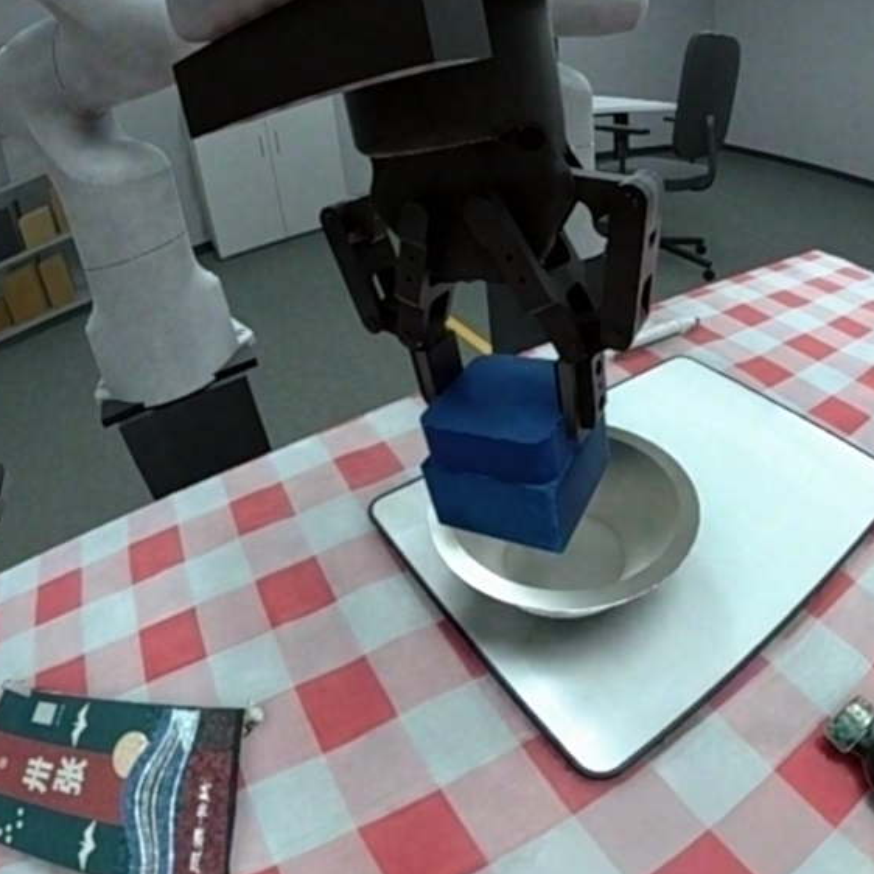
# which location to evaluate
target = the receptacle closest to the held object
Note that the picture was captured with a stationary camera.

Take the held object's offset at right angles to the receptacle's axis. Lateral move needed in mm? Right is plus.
19 mm

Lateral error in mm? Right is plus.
-19 mm

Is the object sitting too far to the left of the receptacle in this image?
Yes

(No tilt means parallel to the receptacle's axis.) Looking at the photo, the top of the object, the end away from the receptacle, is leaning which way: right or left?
left

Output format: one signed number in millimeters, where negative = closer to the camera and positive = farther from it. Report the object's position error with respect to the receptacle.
-5

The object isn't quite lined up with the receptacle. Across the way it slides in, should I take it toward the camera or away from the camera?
away

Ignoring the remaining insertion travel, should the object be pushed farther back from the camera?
Yes.
